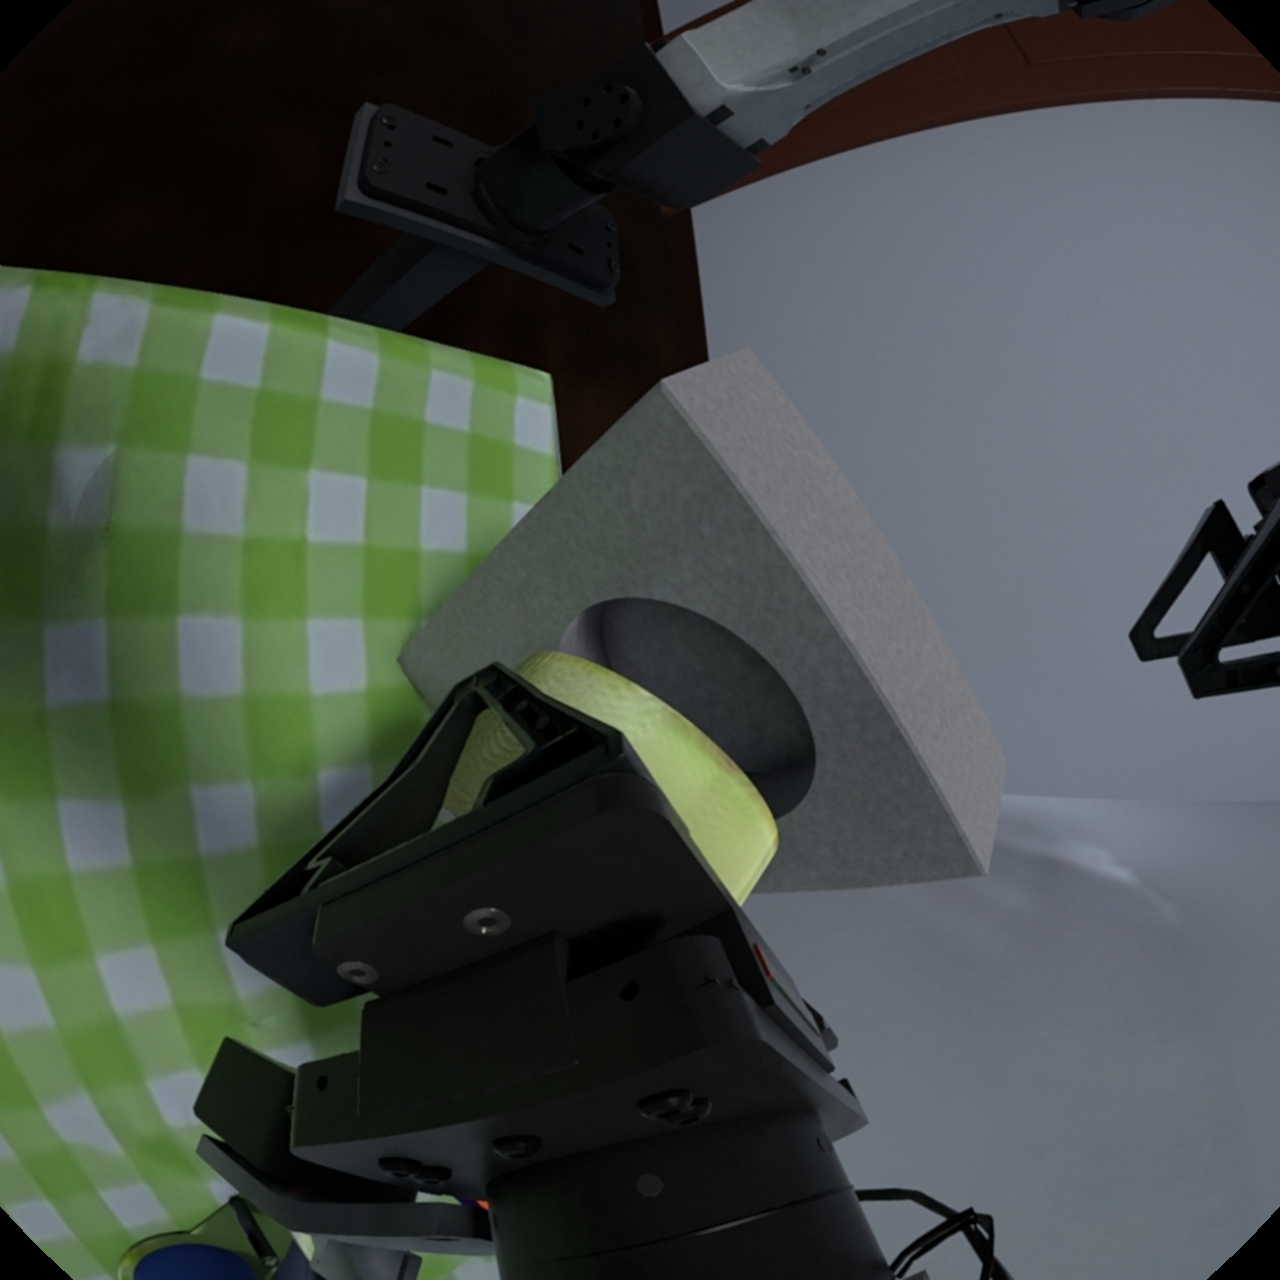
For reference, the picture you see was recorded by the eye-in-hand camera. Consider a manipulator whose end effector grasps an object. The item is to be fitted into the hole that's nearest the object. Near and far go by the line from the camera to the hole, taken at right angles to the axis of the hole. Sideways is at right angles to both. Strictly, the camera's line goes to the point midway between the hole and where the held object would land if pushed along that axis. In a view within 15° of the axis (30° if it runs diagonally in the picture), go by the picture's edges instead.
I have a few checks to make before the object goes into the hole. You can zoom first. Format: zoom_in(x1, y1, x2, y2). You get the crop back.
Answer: zoom_in(450, 460, 930, 940)
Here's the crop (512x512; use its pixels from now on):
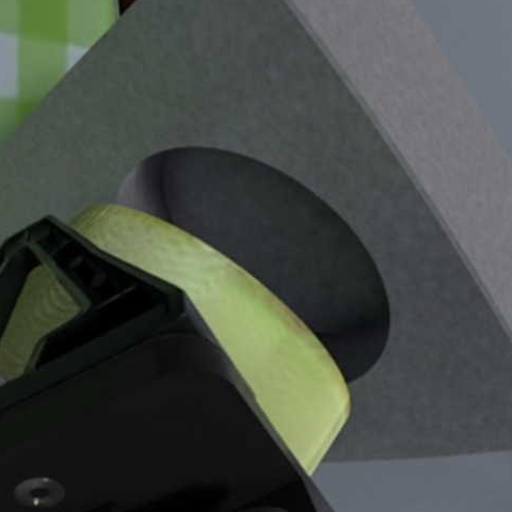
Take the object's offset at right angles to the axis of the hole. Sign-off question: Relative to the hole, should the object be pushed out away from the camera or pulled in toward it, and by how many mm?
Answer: Out away from the camera, 4.8 mm
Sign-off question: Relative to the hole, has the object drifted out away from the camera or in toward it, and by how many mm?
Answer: In toward the camera, 4.8 mm
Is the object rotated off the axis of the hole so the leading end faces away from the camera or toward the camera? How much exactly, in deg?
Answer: 13 degrees toward
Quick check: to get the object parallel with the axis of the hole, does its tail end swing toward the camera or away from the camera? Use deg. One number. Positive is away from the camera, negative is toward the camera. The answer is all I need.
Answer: -13
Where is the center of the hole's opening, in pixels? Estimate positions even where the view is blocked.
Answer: (240,283)
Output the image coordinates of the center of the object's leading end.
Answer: (202,328)
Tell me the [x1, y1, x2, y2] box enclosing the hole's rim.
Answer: [115, 147, 390, 389]
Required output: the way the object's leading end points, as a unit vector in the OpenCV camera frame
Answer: [0.58, -0.66, 0.48]
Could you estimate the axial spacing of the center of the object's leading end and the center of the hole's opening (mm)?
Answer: 22.0
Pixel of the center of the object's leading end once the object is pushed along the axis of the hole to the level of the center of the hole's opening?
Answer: (245,272)
